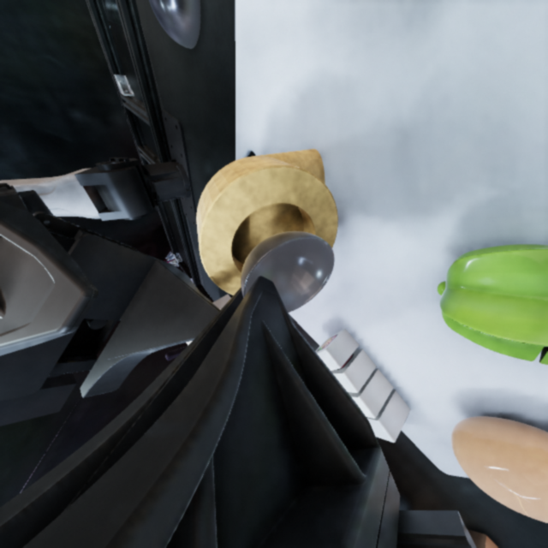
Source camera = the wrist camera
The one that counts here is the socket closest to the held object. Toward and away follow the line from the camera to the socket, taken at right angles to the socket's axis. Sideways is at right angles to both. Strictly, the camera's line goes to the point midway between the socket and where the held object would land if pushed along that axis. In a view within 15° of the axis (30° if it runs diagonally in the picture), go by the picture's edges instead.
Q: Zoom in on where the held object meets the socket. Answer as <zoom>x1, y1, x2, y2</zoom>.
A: <zoom>170, 160, 320, 310</zoom>
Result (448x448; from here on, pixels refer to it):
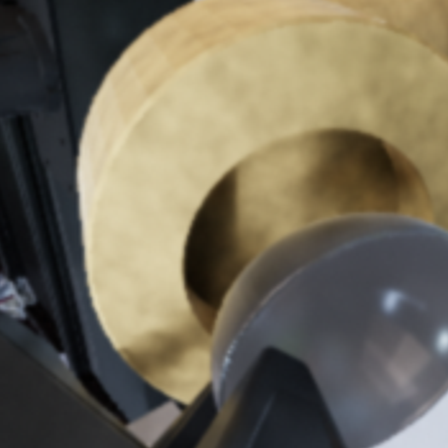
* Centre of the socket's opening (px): (316, 260)
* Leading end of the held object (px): (302, 281)
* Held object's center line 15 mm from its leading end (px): (335, 325)
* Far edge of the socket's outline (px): (367, 337)
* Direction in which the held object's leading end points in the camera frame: [-0.41, -0.61, 0.67]
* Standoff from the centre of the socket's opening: 0.07 cm
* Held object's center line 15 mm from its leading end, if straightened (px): (329, 323)
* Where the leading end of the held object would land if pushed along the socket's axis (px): (301, 279)
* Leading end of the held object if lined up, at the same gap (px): (317, 262)
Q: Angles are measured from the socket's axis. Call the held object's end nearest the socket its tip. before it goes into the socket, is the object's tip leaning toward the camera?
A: yes
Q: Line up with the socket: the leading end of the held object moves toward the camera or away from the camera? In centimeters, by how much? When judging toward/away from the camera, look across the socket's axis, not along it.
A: Toward, 0.18 cm
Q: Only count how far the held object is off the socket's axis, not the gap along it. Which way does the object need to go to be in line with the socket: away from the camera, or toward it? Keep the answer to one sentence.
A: It needs to go toward the camera.
